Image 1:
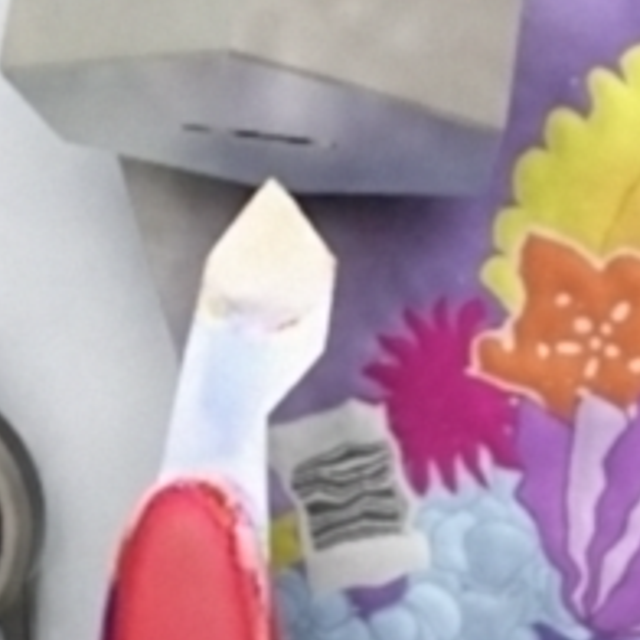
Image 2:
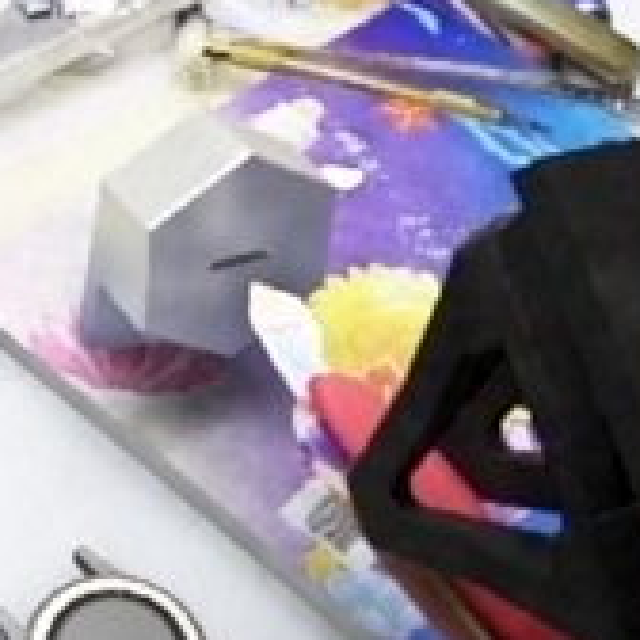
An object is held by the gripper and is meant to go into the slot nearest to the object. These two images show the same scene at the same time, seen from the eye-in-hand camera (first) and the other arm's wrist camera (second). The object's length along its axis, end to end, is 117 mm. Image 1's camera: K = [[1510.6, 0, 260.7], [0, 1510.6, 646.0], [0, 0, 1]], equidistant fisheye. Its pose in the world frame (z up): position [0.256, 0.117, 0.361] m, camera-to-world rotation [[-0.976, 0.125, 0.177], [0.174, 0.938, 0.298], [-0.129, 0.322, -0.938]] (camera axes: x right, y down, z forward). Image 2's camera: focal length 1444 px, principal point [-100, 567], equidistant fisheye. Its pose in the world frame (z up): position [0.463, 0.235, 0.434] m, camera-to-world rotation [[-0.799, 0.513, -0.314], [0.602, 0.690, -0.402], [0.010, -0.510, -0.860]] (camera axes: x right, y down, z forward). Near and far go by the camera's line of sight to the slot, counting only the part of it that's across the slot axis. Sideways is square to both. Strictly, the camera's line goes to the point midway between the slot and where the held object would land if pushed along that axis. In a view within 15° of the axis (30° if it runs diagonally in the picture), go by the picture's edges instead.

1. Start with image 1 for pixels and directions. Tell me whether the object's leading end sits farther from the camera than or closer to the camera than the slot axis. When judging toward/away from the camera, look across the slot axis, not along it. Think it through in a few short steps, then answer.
Image 1: leading end at [273, 178], slot at [258, 135]
Image 2: leading end at [253, 284], slot at [241, 259]
Let g be the gap along the axis, d the offset away from image 1's camera, and s the offset to the right in image 1
s ≈ 2.2 mm
In image 1 it looks 4.2 mm out along the axis: 0.97 g + 0.23 d = 4.2
In image 2 it looks -1.9 mm across the axis (right is positive): -0.72 d + 0.69 s = -1.9
Solving: g = 3.2 mm, d = 4.7 mm
Answer: Farther
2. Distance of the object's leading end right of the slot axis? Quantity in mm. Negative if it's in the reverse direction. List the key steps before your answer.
Leading end at [273, 178], slot at [258, 135]
Gap along the axis ≈ 3.1 mm
Pushed straight in, it lands at [278, 149]
Its miss has a component of 22.3 px right
Scale that way ≈ 9.96 px/mm
Offset = 22.3 / 9.96 = 2.2 mm
Answer: 2.2
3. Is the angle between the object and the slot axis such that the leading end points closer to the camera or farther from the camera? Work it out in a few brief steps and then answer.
If it were straight, the object would be seen about 78° from end-on
It's seen about 87° from end-on
Its rear end leans 87 - 78 = 9° farther from the camera, so its leading end points closer to the camera
Answer: Closer
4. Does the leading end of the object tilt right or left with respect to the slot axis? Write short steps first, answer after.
Leading end at [273, 178]
30 mm back along its center line: [254, 467]
If it were straight, that would be at [228, 467]
The difference has a component of 26.5 px right
At about 9.76 px/mm, that's 26.5 / 9.76 = 2.7 mm
Its rear end leans asin(2.7 / 30) = 5° that way, so its leading end points left
Answer: Left
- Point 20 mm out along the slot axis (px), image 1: [226, 330]
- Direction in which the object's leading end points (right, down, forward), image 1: [0.07, -0.96, -0.26]
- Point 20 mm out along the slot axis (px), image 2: [288, 309]
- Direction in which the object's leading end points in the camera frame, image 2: [-0.40, -0.75, 0.53]
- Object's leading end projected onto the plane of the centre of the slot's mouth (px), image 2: [245, 277]
